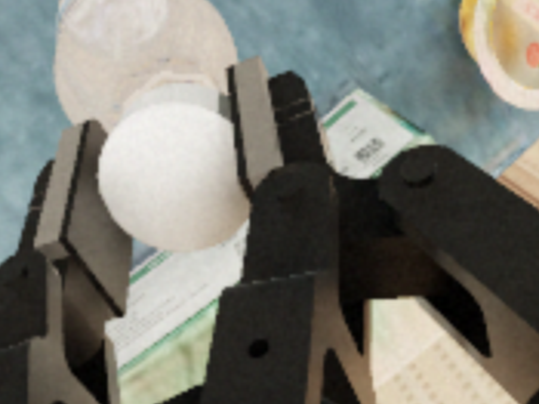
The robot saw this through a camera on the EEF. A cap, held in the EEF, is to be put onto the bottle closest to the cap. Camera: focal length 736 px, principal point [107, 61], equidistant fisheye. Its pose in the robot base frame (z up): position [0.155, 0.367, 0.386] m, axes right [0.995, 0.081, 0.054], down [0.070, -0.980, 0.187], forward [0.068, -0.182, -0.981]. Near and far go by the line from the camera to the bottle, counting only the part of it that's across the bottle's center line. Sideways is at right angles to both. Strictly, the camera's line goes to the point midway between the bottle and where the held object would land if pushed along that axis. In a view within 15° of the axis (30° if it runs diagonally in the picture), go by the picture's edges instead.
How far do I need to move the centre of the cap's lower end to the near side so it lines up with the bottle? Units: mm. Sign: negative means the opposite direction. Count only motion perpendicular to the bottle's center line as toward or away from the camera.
3.6
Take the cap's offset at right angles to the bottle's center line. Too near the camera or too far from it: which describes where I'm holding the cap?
Too far from it.
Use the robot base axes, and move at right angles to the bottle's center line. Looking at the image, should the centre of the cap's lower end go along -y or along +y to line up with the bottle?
+y
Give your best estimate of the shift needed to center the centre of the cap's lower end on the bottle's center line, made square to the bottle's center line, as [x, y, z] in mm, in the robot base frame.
[-1.0, 3.6, 0.0]
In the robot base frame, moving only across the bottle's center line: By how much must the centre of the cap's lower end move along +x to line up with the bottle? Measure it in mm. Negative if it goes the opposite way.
-1.0
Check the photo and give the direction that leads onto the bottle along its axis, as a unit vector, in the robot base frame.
[0.00, 0.00, -1.00]
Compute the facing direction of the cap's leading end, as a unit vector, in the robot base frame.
[0.26, 0.09, -0.96]
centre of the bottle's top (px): [177, 127]
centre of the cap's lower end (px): [185, 155]
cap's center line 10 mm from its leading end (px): [179, 174]
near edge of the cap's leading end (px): [153, 89]
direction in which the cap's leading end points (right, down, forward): [0.22, -0.25, 0.94]
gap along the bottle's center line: 8.1 mm
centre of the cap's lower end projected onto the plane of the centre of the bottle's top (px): [180, 143]
